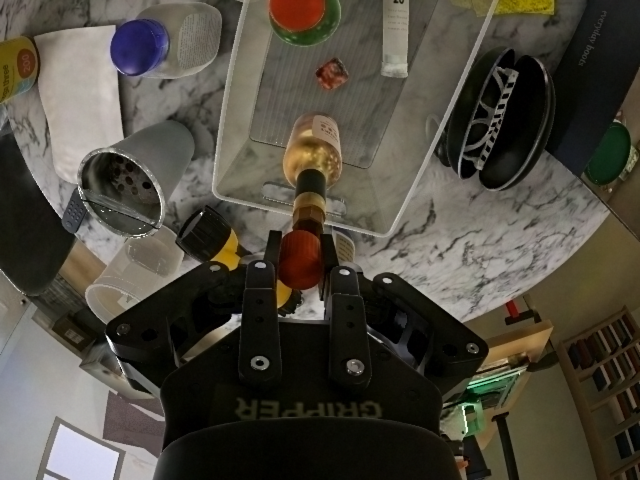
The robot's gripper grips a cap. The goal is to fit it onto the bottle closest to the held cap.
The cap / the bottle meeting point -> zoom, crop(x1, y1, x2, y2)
crop(260, 210, 370, 320)
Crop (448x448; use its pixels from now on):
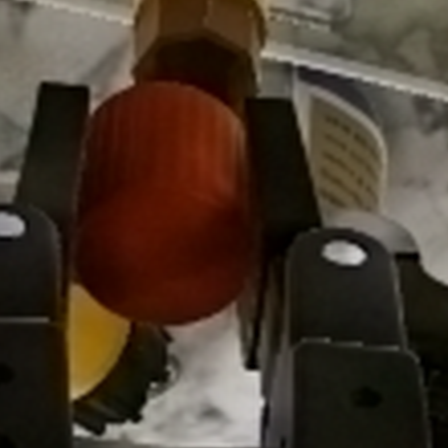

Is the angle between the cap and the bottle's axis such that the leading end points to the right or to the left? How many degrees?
1.6° left

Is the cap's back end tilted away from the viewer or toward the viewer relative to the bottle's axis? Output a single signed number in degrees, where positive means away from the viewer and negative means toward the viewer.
-8.3

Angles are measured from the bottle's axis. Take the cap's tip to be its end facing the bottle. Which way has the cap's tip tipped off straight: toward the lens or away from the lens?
Away from the lens, by 8.3°.
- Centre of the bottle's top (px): (196, 81)
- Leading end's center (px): (165, 155)
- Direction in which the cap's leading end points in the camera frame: [-0.03, -0.52, 0.85]
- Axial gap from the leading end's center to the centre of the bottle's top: 16.3 mm
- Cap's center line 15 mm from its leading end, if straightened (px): (158, 233)
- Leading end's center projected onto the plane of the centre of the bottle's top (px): (171, 81)
